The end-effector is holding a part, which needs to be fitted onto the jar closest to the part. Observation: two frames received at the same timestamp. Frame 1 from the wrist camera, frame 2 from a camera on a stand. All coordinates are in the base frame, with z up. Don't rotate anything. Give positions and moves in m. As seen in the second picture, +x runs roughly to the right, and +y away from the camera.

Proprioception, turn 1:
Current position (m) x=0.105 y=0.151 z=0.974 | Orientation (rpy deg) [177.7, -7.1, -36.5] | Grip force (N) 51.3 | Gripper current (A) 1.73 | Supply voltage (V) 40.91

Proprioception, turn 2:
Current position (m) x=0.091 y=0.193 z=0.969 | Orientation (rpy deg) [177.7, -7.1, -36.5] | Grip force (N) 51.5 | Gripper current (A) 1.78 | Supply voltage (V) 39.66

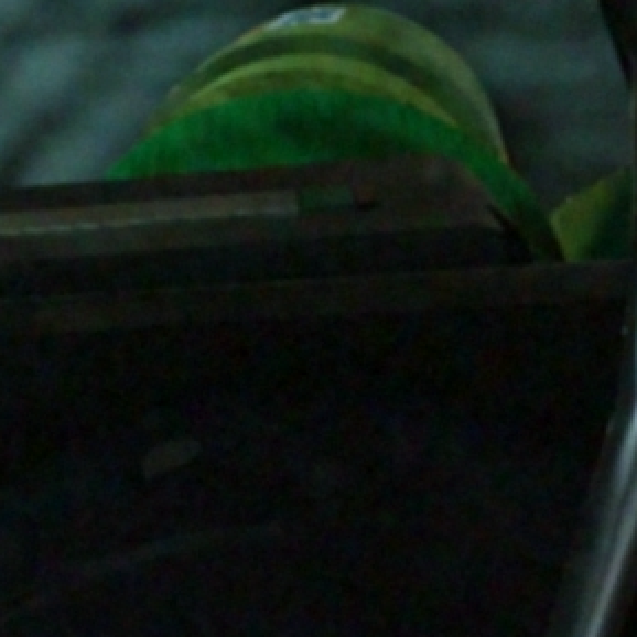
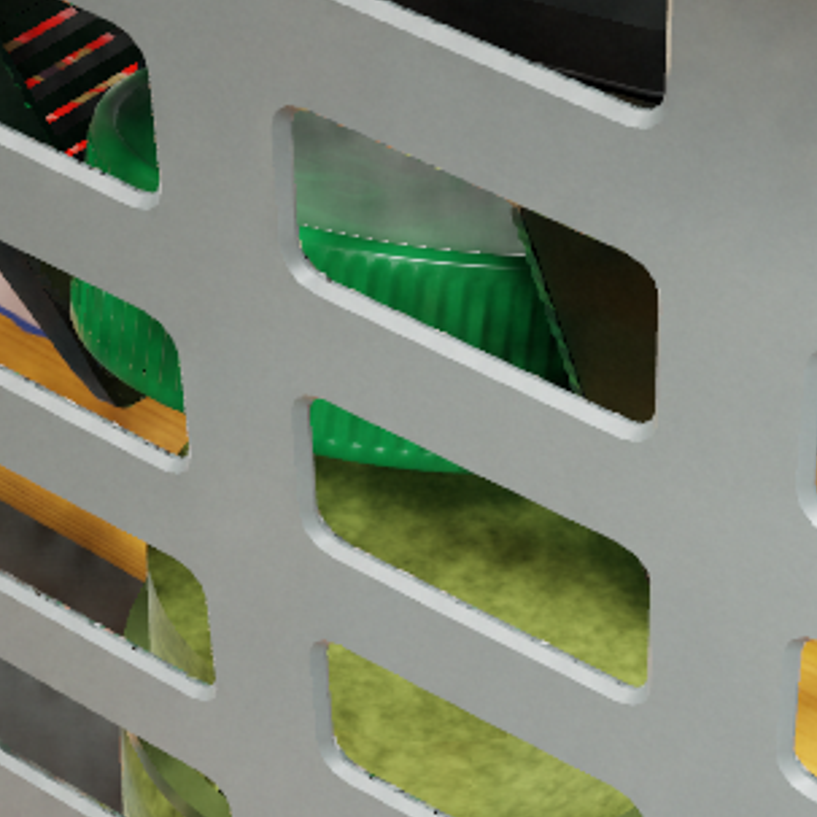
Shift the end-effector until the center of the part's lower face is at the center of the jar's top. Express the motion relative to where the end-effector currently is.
x=0.003 y=-0.003 z=-0.023

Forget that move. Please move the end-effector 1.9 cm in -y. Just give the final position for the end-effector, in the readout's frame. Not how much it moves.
x=0.091 y=0.174 z=0.969
